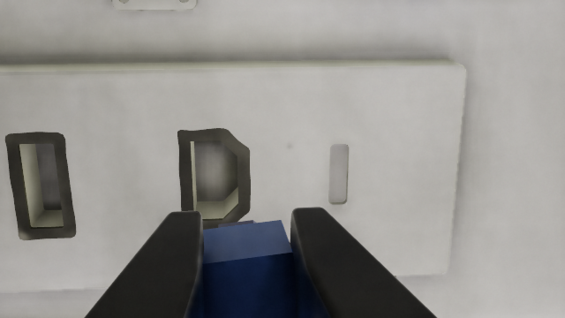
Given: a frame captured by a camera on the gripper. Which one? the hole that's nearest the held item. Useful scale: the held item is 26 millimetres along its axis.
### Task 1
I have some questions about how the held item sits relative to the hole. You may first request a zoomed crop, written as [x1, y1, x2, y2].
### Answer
[100, 18, 400, 318]
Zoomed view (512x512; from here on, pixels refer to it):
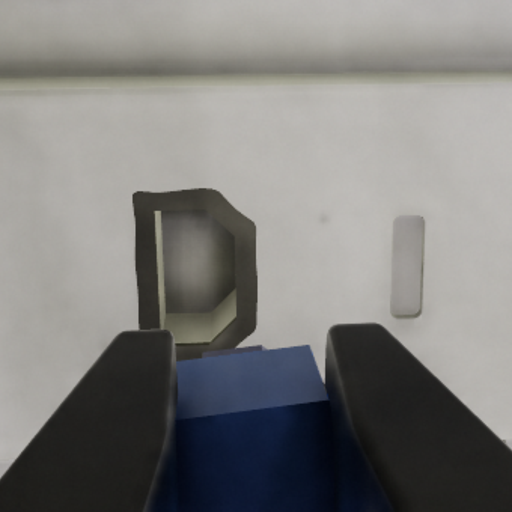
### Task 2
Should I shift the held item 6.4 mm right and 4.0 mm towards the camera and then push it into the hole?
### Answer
No. That move goes the wrong way. Tilt the held item's rear end 8.7 degrees away from the camera, pivoting on its leading end. Move the held item 6.4 mm left and 4.0 mm towards the camera. Then push it straight in.
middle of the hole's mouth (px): (196, 279)
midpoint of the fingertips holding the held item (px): (234, 381)
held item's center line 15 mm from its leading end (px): (258, 486)
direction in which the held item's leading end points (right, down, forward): [-0.09, -0.16, 0.98]
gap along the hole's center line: 32.1 mm
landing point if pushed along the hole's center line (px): (245, 308)
